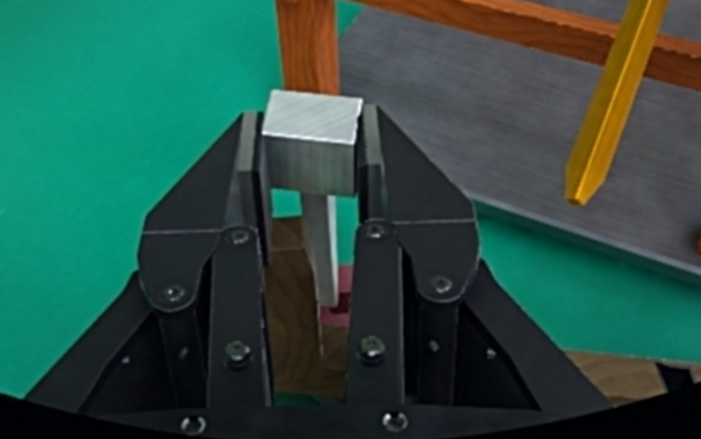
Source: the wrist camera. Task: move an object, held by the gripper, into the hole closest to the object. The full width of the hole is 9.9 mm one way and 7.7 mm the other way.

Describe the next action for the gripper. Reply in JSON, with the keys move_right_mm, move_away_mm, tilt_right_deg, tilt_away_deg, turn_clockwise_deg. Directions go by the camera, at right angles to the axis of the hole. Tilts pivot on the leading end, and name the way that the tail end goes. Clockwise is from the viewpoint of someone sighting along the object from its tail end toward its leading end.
{"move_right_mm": 5.8, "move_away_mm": 5.2, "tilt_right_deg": 0, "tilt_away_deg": 10, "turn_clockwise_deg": -12}
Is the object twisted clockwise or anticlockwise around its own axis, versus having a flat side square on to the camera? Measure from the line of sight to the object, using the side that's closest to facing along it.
clockwise
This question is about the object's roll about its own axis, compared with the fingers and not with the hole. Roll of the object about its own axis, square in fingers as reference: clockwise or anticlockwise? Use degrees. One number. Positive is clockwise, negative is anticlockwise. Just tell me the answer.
11
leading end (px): [325, 302]
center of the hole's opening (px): [345, 302]
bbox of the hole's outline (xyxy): [328, 291, 363, 314]
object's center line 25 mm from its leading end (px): [322, 259]
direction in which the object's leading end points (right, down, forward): [0.08, 0.57, 0.81]
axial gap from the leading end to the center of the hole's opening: 7.9 mm
